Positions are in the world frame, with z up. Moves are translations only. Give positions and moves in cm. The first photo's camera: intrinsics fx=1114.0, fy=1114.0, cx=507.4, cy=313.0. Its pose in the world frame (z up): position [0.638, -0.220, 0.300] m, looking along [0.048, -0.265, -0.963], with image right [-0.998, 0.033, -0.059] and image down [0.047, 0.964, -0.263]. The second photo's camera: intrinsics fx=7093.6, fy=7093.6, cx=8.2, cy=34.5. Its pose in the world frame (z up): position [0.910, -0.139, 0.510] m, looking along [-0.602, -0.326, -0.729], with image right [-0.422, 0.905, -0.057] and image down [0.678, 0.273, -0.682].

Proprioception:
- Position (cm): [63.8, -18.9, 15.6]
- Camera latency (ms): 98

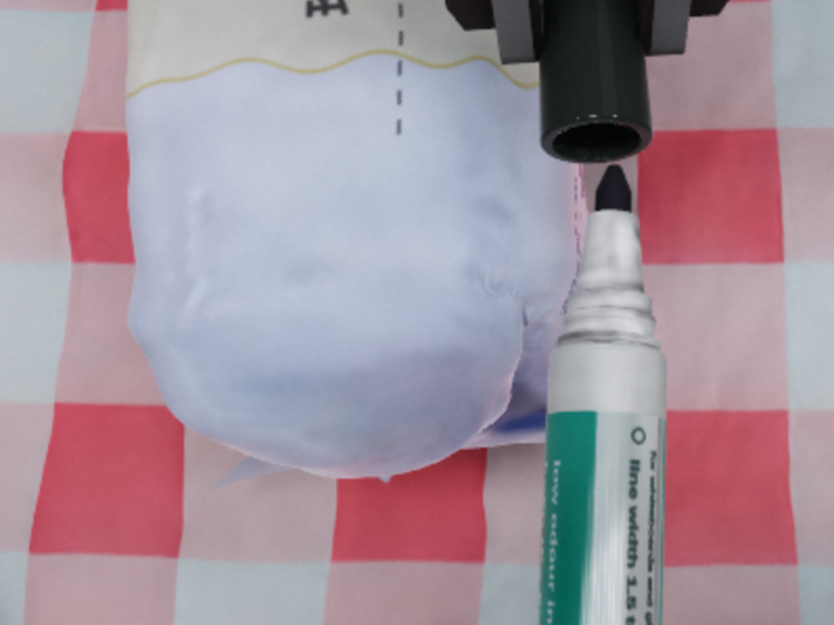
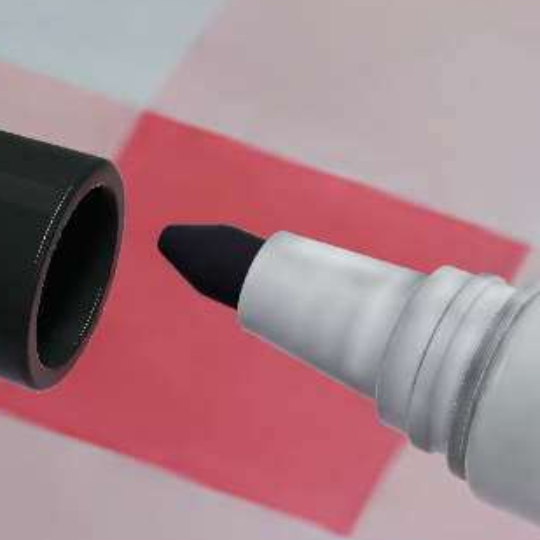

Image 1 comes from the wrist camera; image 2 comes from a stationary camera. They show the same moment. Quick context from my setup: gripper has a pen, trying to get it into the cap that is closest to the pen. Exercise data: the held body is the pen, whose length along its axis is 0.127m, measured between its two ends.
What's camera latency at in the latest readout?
98 ms
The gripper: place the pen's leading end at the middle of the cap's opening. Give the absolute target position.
[64.0, -19.5, 15.2]
